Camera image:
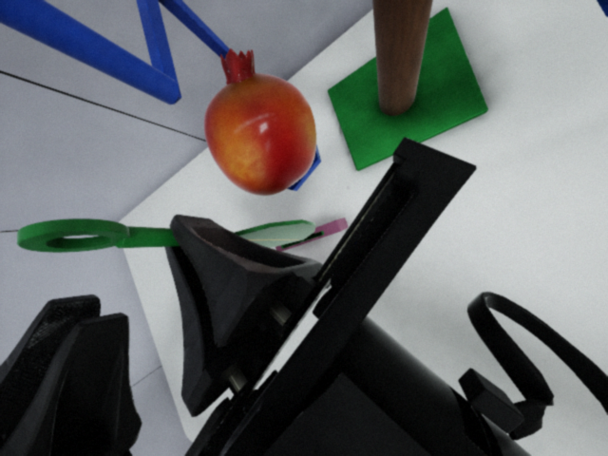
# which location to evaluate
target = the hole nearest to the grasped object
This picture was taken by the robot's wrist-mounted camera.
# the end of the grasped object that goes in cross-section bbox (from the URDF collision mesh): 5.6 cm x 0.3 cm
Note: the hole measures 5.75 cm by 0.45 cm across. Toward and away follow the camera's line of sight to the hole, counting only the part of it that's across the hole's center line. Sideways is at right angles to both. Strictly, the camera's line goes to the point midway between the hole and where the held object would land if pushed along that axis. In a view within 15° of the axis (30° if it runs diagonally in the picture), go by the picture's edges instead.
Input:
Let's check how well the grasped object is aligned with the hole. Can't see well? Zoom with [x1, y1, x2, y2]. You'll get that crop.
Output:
[80, 160, 370, 450]
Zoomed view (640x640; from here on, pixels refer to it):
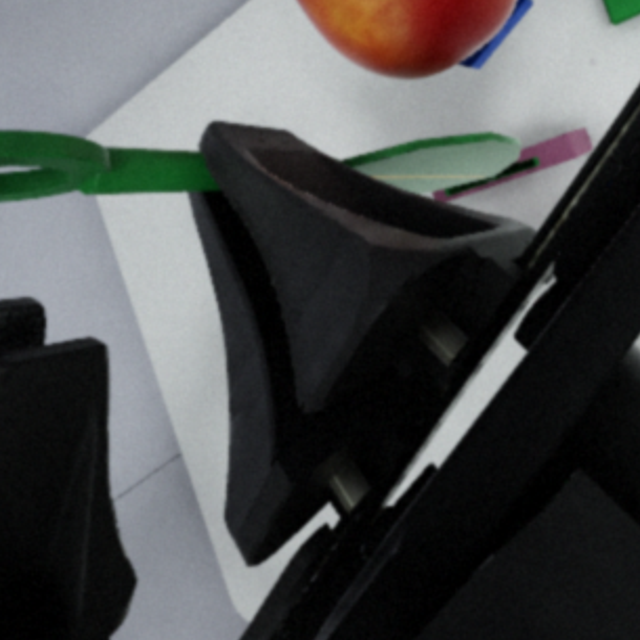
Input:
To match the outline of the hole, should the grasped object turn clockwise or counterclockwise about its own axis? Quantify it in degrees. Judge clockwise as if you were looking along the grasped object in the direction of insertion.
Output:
clockwise, 1°
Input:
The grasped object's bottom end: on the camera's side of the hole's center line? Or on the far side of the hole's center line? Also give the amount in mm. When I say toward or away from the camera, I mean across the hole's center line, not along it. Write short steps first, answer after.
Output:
Leading end at (493,173), hole at (489,177)
Gap along the axis ≈ 5.3 mm
Pushed straight in, it lands at (497,172)
Its miss has a component of 9.6 px towards the camera
Scale that way ≈ 1.59 px/mm
Offset = 9.6 / 1.59 = 6.0 mm
So: camera's side, 6.0 mm
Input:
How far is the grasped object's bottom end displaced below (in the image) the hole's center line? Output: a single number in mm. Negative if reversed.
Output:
-1.2
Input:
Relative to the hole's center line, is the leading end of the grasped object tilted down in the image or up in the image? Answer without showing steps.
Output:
down
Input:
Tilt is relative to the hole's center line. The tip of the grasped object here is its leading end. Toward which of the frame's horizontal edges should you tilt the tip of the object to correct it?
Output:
Toward the top edge
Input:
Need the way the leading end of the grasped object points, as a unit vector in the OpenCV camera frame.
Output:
[0.43, 0.05, 0.90]
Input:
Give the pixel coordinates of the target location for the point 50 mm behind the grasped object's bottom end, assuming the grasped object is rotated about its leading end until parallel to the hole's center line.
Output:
(446,192)
